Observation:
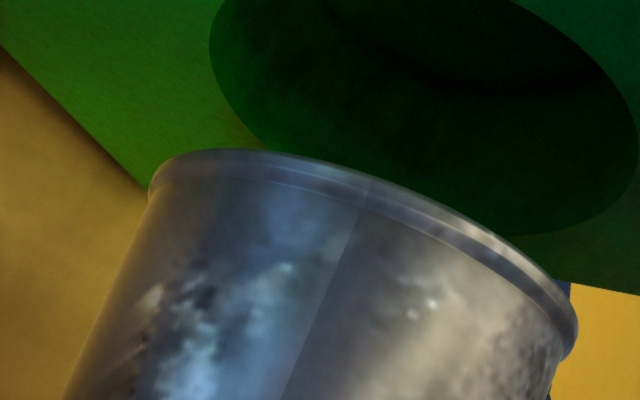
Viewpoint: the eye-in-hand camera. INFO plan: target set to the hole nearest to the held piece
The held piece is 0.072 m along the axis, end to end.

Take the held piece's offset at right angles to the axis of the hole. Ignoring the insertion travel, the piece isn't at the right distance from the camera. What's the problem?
It's too far from the camera.
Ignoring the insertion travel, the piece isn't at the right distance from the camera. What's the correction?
Bring it closer to the camera.
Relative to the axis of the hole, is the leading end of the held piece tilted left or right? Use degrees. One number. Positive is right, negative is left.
-1
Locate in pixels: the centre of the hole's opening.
[403, 126]
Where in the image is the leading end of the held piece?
[351, 268]
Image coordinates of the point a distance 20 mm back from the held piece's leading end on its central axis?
[303, 392]
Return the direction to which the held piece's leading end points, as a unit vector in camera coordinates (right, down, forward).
[0.36, -0.84, 0.41]
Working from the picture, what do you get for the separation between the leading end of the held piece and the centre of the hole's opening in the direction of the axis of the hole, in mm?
24 mm
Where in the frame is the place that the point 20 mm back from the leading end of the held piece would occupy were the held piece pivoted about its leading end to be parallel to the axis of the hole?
[301, 391]
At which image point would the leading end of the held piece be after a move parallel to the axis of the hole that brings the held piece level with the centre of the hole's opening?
[402, 145]
